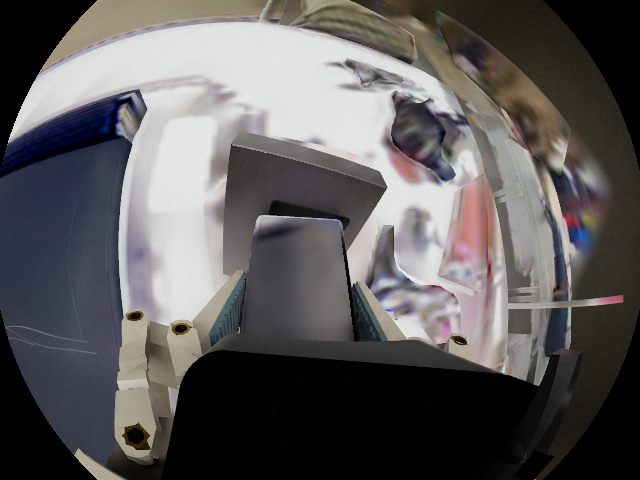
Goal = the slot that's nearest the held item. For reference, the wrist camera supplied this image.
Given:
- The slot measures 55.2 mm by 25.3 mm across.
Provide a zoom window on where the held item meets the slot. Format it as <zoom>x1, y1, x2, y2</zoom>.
<zoom>190, 120, 430, 360</zoom>
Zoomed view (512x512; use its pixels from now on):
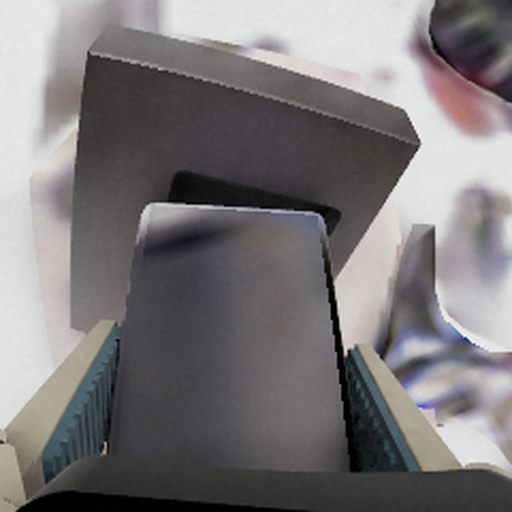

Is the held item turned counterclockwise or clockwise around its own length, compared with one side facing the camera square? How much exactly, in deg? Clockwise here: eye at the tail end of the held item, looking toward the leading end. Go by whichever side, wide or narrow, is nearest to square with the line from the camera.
3° clockwise

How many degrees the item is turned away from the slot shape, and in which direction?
12° counterclockwise

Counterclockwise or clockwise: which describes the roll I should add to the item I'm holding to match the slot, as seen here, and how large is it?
Clockwise, 12°.

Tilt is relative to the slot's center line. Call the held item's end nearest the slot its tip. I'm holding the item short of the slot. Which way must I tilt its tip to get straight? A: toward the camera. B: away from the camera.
B

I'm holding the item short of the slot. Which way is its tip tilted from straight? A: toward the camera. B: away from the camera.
A

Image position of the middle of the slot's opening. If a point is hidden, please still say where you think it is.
(251, 218)

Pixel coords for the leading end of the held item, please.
(232, 231)

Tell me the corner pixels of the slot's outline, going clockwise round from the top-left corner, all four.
(175, 168), (344, 210), (315, 261), (160, 227)

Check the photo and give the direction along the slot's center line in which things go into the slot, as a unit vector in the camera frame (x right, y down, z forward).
[-0.03, -0.72, 0.69]

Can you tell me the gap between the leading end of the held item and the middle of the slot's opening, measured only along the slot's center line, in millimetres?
7

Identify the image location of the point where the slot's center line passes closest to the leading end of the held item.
(250, 233)

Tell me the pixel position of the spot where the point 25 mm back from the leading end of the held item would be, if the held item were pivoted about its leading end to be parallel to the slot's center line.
(228, 293)

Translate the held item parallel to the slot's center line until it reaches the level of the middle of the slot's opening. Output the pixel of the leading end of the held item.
(232, 217)

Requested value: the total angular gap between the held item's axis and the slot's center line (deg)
4
